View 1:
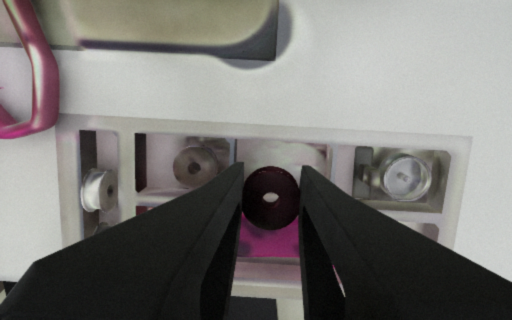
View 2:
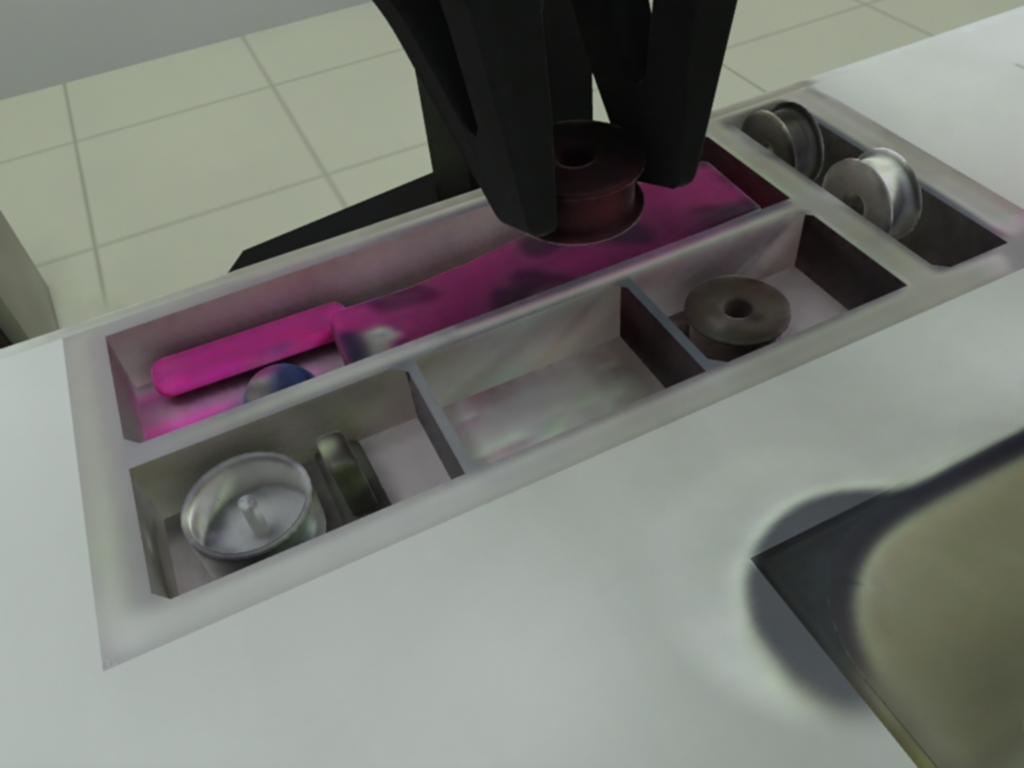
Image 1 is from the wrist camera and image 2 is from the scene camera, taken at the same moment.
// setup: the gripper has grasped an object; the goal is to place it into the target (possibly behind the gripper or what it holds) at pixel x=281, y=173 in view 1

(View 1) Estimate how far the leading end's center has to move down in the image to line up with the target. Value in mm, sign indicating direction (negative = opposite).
0

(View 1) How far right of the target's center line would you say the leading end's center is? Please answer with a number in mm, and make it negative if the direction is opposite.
-6

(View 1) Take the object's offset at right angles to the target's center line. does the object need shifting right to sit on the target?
yes
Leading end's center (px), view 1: (270, 194)
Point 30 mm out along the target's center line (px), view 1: (285, 191)
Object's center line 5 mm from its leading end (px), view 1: (270, 198)
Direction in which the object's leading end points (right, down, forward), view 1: [0.03, -0.18, 0.98]
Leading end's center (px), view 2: (576, 204)
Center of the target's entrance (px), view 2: (555, 365)
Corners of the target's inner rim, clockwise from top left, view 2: (413, 359), (621, 280), (706, 371), (476, 469)
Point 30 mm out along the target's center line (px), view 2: (547, 227)
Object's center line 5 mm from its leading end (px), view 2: (575, 176)
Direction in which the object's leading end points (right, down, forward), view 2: [0.08, 0.68, 0.73]
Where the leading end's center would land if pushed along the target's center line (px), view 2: (581, 352)
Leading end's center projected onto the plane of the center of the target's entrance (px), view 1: (269, 174)
